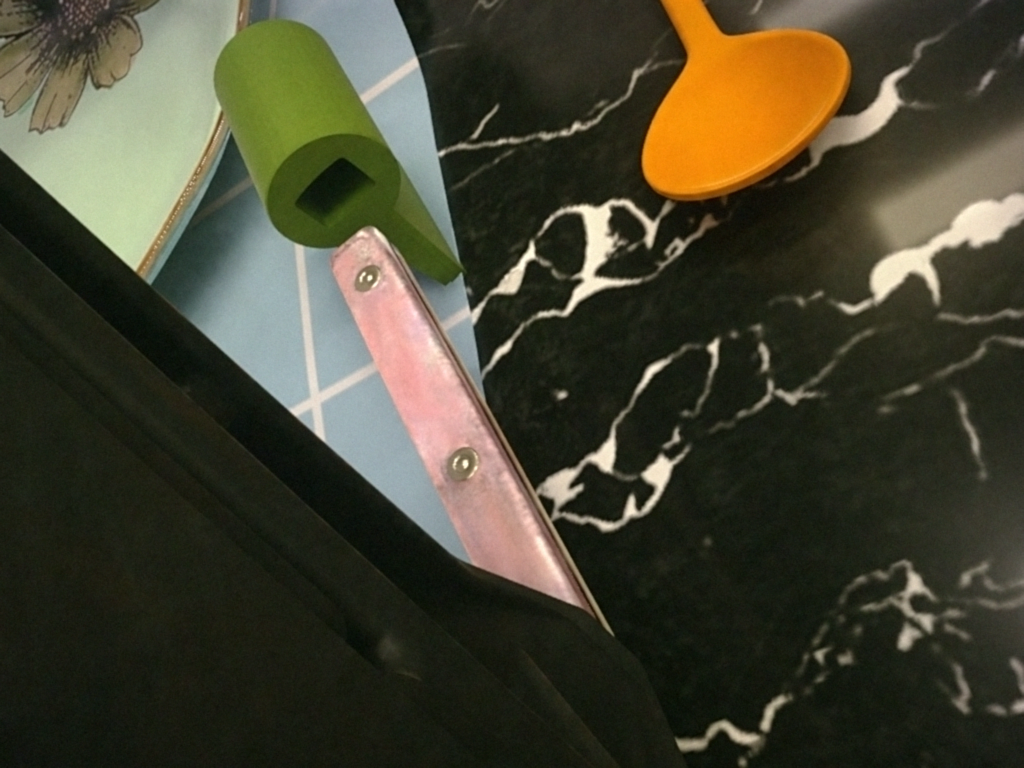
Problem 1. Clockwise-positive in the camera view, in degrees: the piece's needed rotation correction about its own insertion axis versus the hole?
-6°

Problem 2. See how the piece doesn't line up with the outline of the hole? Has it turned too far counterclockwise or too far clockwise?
clockwise

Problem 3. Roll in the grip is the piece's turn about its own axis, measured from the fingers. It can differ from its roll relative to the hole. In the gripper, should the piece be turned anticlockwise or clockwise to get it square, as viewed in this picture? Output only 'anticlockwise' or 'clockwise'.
anticlockwise

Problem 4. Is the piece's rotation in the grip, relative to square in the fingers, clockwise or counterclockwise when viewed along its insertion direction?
Clockwise

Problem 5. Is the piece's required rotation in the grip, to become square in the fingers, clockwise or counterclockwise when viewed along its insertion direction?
Counterclockwise

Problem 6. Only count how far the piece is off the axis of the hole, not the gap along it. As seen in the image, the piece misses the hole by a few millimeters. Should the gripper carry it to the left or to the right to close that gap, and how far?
To the right, 0.7 mm

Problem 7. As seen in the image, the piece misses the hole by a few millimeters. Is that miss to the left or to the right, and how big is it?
To the left, 0.7 mm
